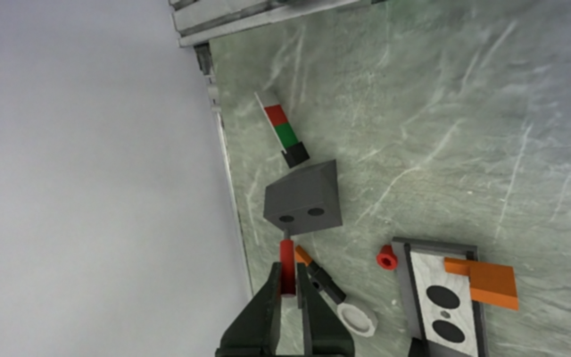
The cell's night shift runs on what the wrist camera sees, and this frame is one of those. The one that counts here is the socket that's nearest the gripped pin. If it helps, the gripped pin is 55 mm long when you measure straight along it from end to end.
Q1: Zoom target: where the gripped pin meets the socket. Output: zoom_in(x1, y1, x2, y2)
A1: zoom_in(220, 200, 320, 300)
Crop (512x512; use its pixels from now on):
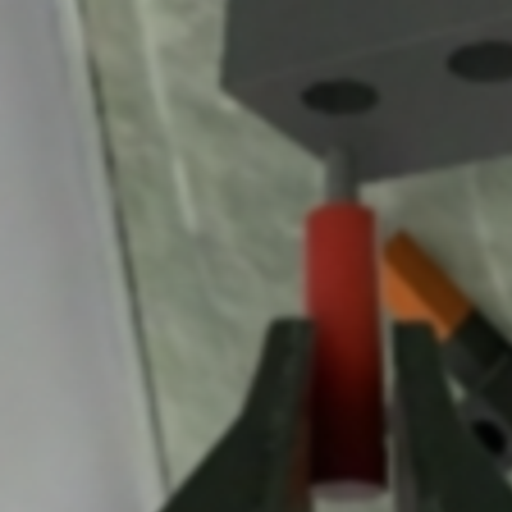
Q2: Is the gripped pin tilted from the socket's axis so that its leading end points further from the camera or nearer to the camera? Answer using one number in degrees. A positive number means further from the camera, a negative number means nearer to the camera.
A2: 4
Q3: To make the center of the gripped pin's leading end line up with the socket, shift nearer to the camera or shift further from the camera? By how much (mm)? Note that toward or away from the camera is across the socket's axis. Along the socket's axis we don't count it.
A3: Further, 1.5 mm
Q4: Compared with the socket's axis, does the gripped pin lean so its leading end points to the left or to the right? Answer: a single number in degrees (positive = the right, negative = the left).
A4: -1
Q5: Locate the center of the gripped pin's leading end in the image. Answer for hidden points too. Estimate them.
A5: (341, 147)
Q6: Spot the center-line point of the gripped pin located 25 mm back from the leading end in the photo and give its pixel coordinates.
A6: (343, 287)
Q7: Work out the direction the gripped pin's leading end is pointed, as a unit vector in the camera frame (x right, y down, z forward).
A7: [-0.01, -0.76, 0.65]
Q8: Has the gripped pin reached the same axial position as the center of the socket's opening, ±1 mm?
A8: No
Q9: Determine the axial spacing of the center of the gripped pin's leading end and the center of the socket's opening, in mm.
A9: 10.4 mm
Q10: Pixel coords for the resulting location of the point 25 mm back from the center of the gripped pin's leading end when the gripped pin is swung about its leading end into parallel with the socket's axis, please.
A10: (339, 291)
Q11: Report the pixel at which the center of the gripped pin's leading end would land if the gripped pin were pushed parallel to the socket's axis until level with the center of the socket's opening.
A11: (342, 94)
